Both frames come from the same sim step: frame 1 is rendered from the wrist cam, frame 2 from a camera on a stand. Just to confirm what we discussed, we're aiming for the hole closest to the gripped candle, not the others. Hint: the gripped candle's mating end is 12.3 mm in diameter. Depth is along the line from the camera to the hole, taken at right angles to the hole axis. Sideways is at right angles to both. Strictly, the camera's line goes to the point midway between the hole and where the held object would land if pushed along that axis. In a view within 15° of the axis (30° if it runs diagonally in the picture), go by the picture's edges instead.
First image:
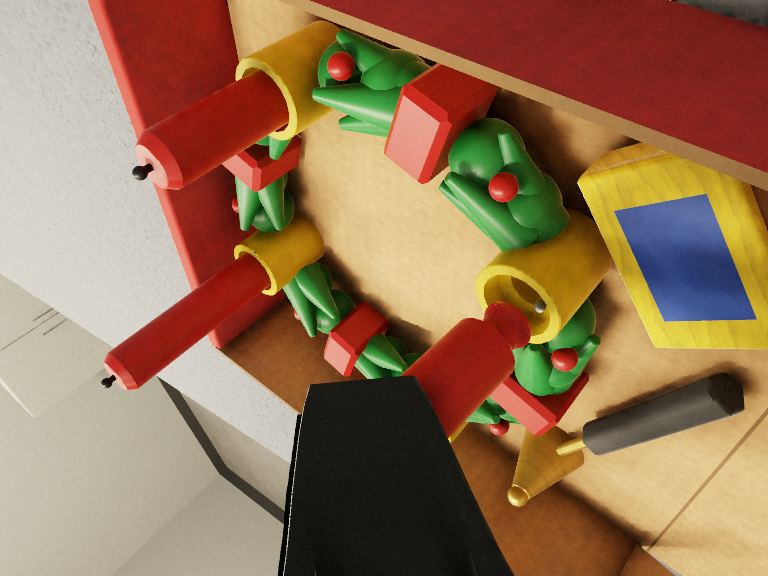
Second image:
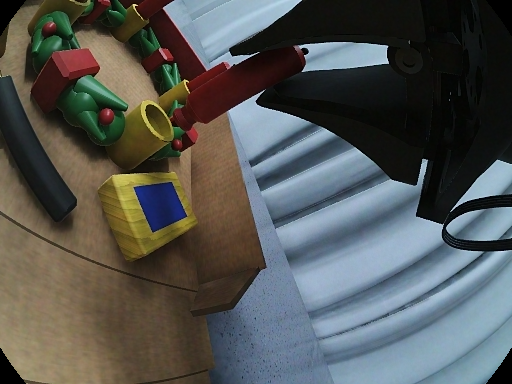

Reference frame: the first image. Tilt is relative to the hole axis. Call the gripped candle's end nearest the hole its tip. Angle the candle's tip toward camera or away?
away

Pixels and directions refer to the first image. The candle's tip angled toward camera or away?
toward

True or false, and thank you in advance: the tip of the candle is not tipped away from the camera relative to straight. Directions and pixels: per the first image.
True

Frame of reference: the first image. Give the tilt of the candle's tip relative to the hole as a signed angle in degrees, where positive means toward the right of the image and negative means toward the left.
+3°

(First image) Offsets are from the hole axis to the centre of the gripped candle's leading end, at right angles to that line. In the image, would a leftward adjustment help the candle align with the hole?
Yes

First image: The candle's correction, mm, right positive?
-1.7 mm

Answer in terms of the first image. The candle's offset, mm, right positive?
1.7 mm

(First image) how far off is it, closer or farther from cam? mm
closer, 6.2 mm
